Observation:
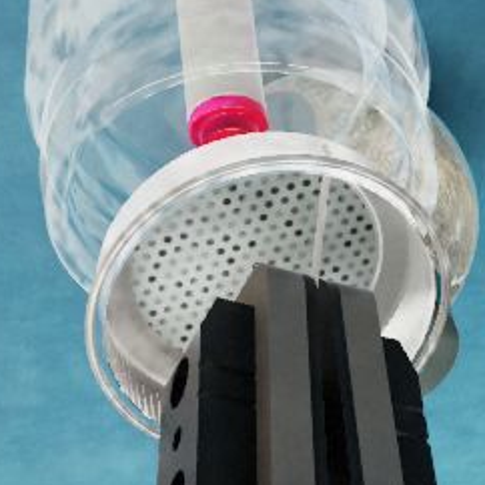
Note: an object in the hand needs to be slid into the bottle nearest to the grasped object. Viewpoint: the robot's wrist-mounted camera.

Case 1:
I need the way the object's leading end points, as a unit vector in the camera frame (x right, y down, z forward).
[-0.23, -0.54, 0.81]
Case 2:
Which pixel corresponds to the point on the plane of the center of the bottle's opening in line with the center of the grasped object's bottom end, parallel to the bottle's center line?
(249, 217)
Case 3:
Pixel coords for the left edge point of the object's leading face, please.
(105, 293)
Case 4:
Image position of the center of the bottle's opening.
(245, 215)
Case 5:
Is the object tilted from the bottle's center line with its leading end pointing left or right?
Left
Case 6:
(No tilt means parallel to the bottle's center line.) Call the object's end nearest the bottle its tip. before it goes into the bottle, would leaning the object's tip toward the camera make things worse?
no
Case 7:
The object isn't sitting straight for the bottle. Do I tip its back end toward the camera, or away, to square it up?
Away
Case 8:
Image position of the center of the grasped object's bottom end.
(255, 264)
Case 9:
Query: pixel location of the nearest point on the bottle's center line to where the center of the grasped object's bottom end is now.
(251, 262)
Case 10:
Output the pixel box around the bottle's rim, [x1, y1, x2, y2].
[64, 74, 421, 328]
